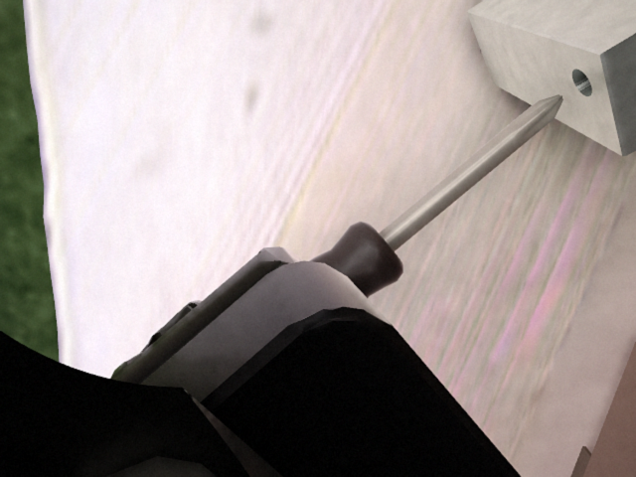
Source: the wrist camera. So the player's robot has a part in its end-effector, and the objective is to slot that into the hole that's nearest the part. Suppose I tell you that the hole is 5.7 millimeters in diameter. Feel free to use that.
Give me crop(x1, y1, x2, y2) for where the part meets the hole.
crop(390, 0, 600, 210)
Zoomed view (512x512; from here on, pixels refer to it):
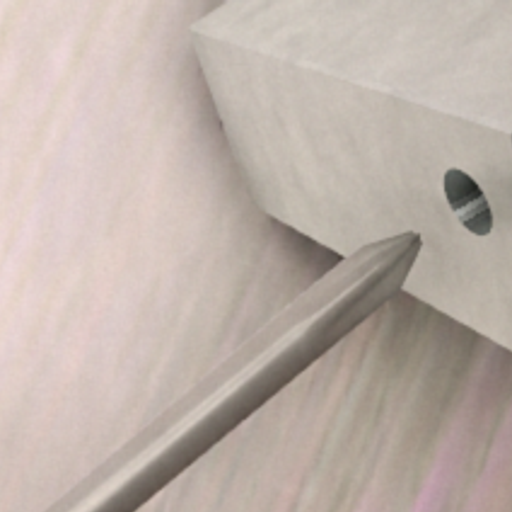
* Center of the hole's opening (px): [467, 202]
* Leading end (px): [418, 235]
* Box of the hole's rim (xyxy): [443, 168, 492, 235]
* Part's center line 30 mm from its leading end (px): [131, 476]
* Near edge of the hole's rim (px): [483, 193]
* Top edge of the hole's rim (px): [448, 169]
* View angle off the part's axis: 62°
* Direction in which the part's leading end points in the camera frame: [0.77, -0.64, -0.02]
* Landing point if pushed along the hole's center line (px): [442, 221]
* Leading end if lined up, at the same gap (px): [442, 217]

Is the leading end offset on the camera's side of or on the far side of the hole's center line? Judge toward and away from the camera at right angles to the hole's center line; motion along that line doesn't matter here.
Far side

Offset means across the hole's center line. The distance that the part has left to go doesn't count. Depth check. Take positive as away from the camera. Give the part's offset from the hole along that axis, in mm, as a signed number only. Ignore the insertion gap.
+5.4

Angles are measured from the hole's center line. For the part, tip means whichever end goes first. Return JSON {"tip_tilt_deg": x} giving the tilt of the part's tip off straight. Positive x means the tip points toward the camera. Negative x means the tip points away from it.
{"tip_tilt_deg": -8}

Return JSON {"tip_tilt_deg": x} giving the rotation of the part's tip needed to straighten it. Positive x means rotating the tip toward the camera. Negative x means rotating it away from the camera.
{"tip_tilt_deg": 8}

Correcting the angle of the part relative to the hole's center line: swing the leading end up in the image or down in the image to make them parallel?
Down

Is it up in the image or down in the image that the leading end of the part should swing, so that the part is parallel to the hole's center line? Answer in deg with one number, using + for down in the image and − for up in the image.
10
